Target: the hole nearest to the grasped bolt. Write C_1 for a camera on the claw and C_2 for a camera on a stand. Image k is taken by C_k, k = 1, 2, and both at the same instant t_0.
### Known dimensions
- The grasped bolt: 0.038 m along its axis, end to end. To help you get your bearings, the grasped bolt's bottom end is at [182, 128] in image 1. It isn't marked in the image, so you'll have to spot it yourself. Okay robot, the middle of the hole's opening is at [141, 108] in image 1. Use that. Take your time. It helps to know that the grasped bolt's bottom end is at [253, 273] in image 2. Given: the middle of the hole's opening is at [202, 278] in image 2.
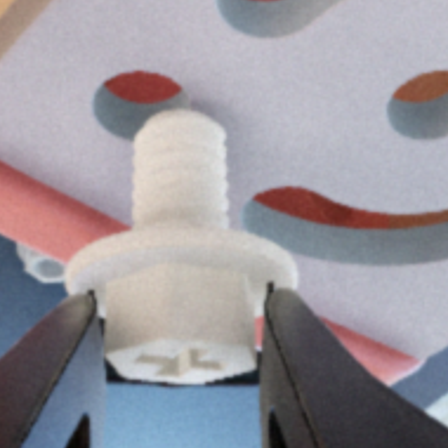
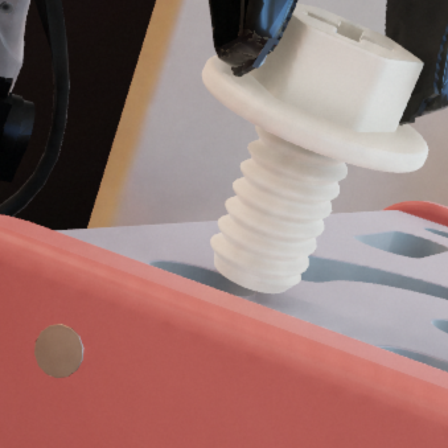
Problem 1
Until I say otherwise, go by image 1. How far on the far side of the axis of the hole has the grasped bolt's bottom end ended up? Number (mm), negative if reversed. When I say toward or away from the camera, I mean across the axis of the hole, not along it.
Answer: 2
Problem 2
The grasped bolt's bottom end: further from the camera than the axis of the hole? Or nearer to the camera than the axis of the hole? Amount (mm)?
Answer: Further, 2 mm
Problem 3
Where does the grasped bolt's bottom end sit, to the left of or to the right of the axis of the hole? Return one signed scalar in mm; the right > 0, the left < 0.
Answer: 6
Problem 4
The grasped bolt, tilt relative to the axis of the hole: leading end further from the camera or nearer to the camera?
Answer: Nearer
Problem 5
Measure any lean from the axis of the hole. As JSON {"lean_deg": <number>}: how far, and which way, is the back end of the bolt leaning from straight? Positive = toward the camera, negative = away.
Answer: {"lean_deg": -12}
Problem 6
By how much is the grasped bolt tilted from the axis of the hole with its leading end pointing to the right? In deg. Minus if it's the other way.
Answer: -1
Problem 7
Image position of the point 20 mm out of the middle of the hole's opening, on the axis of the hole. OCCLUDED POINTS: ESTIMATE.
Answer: [136, 205]
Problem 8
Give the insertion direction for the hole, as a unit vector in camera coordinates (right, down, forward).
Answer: [0.01, -0.62, 0.79]
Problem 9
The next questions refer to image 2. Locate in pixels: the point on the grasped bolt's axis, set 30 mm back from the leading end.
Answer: [330, 86]
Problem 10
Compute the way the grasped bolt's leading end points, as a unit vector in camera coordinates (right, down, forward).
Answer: [-0.40, 0.89, 0.24]
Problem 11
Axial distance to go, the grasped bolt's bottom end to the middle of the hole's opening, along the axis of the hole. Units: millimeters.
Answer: 3 mm
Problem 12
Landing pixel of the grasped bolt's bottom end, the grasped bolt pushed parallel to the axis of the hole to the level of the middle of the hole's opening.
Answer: [247, 290]
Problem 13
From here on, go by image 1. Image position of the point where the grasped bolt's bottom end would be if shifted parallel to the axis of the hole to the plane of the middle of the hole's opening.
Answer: [182, 116]
